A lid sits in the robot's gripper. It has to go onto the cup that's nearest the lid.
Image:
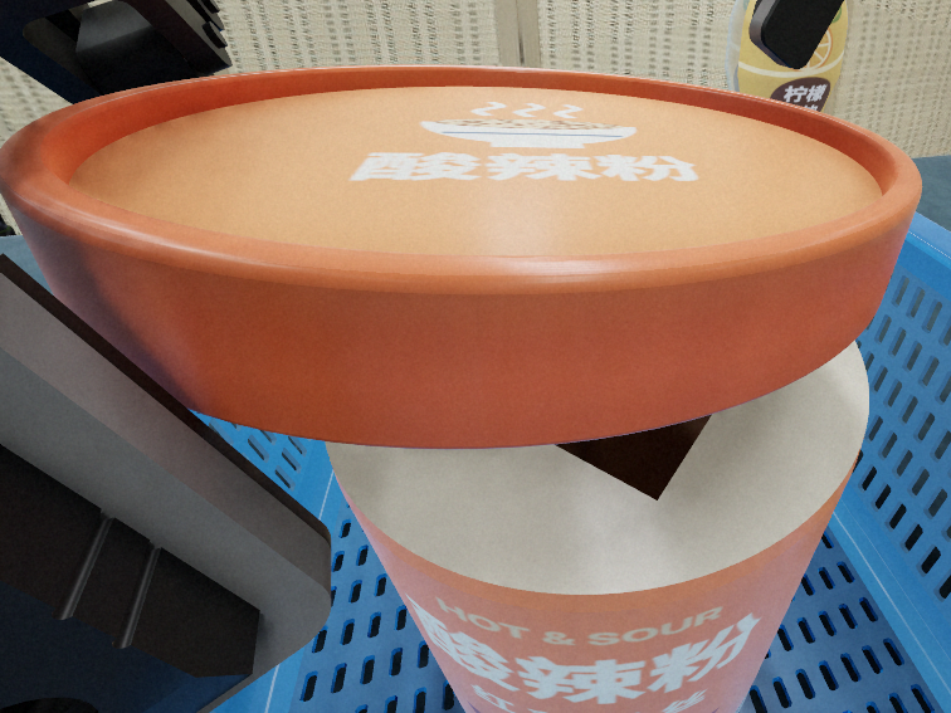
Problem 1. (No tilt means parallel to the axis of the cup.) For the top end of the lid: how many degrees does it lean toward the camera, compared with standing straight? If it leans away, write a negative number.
-4°
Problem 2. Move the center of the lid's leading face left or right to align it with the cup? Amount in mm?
right, 12.6 mm
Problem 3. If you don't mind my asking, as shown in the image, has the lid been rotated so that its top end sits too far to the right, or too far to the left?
Its top end sits 4° too far to the right.
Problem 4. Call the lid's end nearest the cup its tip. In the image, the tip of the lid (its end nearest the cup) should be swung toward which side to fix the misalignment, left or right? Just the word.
right
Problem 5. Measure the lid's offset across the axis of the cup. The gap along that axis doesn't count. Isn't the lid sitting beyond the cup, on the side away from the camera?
No
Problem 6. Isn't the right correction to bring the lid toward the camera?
No
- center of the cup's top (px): (605, 331)
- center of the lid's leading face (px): (535, 200)
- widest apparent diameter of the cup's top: 548 px
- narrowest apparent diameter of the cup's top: 370 px
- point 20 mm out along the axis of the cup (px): (604, 251)
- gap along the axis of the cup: 34.3 mm
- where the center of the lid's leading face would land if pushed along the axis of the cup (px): (547, 352)
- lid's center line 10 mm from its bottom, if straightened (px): (531, 146)
